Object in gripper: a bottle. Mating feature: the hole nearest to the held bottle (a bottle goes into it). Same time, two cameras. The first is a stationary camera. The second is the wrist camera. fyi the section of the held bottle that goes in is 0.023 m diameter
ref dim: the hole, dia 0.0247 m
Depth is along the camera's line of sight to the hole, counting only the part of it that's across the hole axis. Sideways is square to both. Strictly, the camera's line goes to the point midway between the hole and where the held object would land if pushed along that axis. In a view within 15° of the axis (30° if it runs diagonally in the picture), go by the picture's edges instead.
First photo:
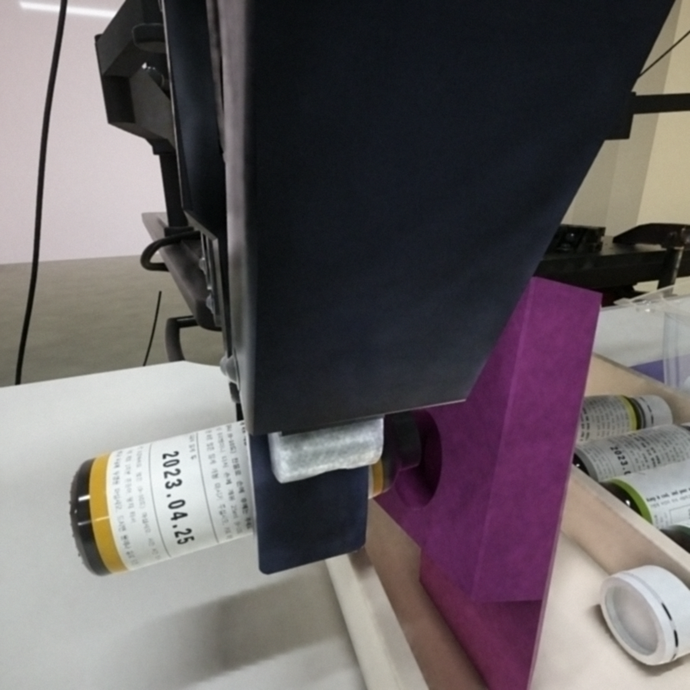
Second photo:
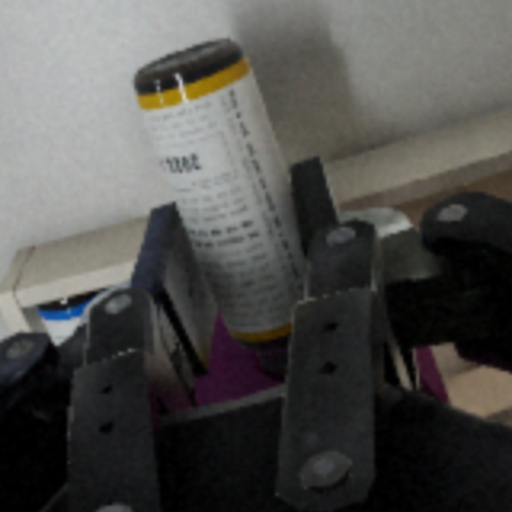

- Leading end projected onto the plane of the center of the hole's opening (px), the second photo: (300, 365)
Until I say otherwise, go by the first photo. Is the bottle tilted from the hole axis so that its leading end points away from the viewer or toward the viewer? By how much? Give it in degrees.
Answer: 9 degrees toward
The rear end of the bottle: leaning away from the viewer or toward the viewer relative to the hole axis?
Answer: Away
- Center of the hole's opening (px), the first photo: (414, 457)
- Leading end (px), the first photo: (406, 432)
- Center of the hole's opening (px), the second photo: (302, 339)
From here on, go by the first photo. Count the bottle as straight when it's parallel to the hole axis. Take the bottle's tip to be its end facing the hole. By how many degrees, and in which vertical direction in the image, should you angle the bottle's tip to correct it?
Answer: 19° down
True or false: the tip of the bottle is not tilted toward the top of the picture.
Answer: False
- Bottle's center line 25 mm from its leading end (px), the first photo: (304, 459)
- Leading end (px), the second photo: (294, 351)
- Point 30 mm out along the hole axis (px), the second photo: (264, 253)
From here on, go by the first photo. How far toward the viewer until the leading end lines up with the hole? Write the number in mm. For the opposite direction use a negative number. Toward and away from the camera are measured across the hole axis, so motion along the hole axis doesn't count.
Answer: -5
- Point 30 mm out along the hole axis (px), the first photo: (298, 448)
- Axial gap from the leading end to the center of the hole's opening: 5 mm
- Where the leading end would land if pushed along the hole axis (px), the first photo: (425, 434)
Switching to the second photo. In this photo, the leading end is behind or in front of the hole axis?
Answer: In front
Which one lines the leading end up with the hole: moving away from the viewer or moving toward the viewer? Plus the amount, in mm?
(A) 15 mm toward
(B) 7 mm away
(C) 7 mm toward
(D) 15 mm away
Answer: B
